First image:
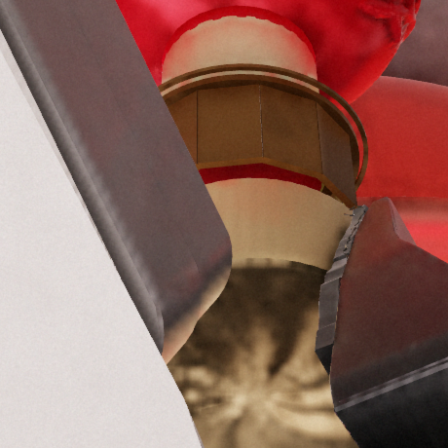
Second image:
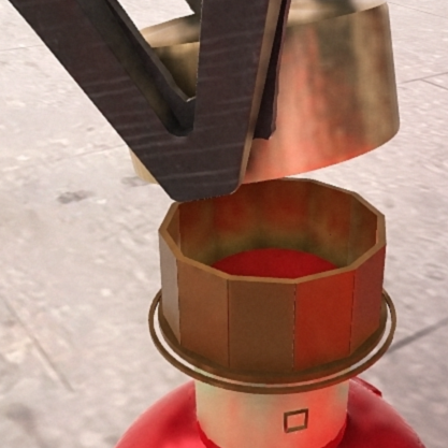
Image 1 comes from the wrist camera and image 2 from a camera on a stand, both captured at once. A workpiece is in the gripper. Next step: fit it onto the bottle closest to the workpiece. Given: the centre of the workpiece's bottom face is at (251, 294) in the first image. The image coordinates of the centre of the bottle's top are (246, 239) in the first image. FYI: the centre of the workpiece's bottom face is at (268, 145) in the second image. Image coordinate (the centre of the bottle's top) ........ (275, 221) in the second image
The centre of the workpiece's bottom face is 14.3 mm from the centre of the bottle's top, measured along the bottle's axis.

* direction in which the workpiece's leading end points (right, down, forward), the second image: [0.16, 0.95, 0.29]
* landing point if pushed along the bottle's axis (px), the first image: (249, 230)
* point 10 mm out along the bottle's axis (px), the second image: (275, 172)
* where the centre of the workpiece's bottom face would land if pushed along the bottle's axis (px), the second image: (268, 216)
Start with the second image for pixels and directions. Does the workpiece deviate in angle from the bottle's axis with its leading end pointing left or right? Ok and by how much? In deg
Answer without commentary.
right, 10°
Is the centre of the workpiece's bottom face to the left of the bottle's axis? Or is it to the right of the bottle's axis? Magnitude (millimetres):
left, 1 mm
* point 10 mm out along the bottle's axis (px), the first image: (247, 283)
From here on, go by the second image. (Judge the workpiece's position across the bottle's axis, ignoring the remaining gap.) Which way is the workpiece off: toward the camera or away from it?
Away from the camera, 2 mm.
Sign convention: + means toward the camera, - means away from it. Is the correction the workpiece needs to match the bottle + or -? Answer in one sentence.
The correction is +.
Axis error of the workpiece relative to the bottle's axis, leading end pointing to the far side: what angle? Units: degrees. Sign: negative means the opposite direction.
-9
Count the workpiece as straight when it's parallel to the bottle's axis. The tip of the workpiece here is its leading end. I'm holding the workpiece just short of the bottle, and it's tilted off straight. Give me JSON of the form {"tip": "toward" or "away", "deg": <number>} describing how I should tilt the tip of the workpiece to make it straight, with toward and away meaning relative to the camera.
{"tip": "away", "deg": 9}
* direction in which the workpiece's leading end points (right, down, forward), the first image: [-0.10, -0.58, 0.81]
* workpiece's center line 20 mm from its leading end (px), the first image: (253, 374)
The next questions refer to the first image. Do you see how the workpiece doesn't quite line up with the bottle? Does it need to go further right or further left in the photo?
It needs to go further left.
